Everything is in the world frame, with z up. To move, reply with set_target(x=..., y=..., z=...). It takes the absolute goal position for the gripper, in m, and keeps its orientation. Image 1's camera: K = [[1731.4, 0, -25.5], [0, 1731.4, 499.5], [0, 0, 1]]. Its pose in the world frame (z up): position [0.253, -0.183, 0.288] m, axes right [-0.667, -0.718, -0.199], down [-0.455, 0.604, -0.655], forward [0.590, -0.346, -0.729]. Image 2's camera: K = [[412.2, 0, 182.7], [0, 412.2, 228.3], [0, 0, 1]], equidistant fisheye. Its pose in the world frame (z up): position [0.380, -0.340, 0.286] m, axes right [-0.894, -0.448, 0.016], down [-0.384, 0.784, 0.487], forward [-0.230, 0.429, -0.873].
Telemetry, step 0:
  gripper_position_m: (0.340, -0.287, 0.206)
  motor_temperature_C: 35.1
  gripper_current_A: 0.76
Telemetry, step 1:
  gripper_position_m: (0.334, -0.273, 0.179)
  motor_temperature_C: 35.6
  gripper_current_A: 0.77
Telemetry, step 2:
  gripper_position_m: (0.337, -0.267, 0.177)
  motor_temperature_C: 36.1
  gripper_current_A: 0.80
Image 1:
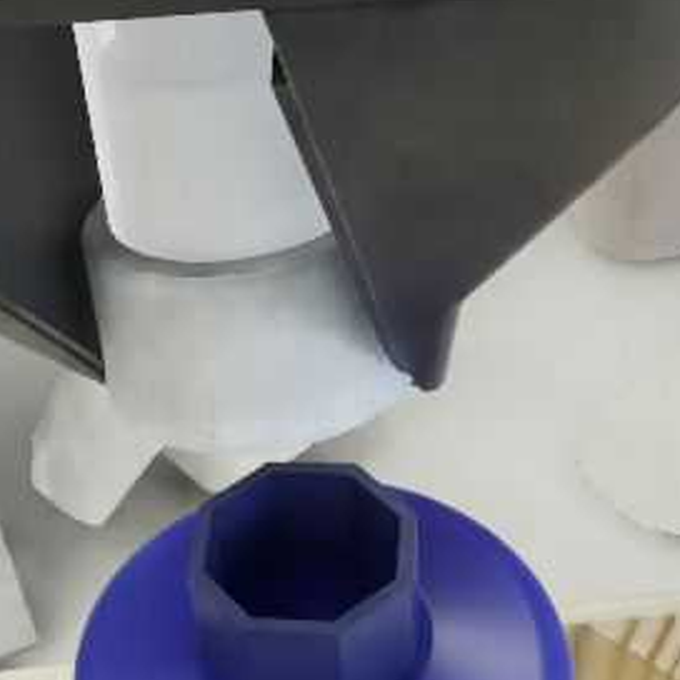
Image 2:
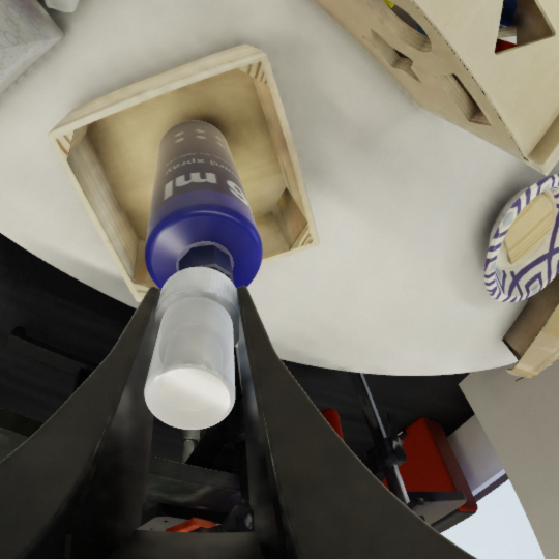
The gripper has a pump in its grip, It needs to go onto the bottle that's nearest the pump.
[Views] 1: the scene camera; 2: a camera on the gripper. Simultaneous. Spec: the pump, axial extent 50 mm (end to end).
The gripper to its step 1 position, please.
set_target(x=0.334, y=-0.273, z=0.179)

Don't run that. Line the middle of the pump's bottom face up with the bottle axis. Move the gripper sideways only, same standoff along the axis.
set_target(x=0.331, y=-0.264, z=0.177)

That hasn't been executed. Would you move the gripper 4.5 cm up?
set_target(x=0.337, y=-0.267, z=0.222)

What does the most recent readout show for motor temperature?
36.1 C
